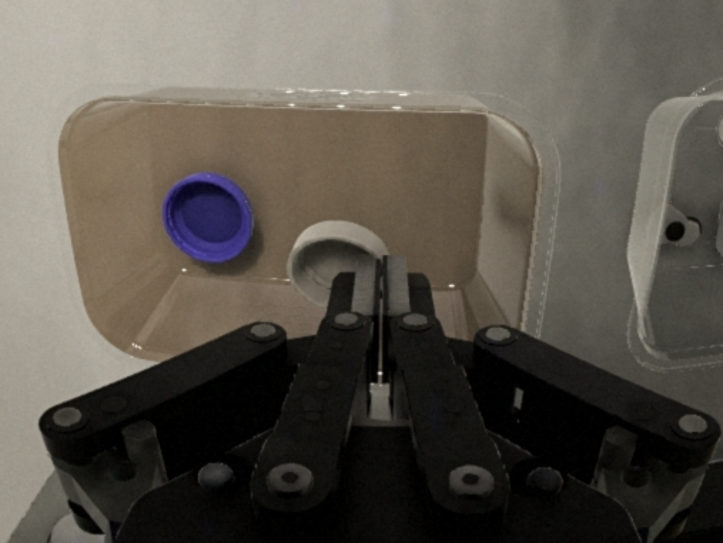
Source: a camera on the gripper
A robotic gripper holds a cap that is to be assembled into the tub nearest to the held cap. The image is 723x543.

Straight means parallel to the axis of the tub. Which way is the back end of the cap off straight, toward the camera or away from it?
Away from the camera, by 11.8°.

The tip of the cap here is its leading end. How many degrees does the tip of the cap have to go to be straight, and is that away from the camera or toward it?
11.8°, away from the camera

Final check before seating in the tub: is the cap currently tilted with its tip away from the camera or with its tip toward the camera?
It is tilted with its tip 11.8° toward the camera.

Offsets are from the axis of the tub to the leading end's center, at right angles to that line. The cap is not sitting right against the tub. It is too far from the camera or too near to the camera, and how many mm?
Too near to the camera, by 10.3 mm.

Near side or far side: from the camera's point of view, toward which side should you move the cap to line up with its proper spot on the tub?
Far side

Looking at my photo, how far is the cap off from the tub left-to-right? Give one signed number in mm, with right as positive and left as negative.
+17.2 mm

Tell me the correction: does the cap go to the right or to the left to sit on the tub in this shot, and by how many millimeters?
To the left, 17.2 millimeters

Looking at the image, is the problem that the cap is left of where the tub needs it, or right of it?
It's right of it.
